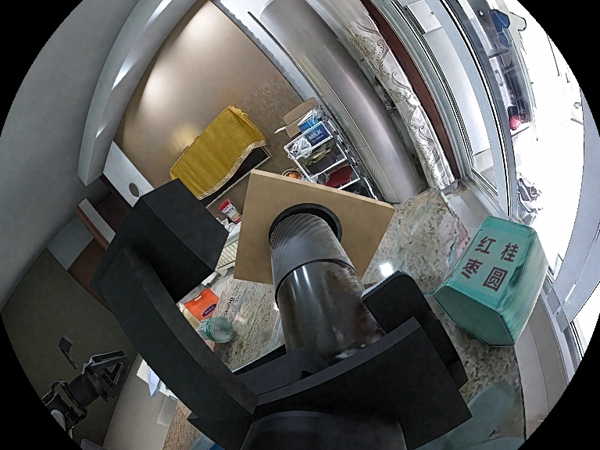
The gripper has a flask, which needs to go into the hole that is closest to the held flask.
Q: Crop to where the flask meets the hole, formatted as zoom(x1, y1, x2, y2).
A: zoom(180, 190, 410, 420)
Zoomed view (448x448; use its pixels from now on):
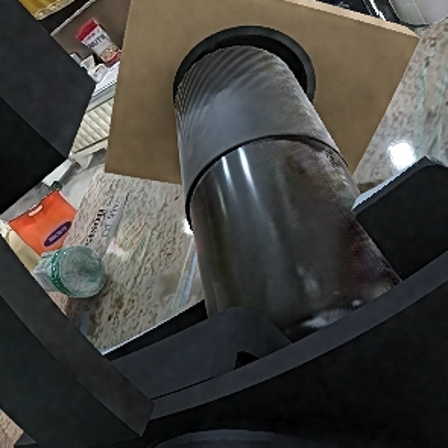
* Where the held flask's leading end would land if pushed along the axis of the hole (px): (235, 95)
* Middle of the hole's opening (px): (245, 93)
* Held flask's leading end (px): (237, 104)
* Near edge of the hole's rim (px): (232, 36)

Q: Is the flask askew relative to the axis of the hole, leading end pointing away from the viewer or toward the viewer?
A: Away

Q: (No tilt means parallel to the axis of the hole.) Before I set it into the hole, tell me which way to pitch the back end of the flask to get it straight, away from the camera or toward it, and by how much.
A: Away from the camera by 2.3°
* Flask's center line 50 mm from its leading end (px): (253, 149)
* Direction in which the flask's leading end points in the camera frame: [-0.15, -0.41, 0.90]
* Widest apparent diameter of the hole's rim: 127 px
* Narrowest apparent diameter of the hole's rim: 107 px

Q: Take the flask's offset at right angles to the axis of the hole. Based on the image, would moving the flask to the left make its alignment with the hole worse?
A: Yes

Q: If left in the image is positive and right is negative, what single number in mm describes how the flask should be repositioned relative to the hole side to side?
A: -6.6 mm
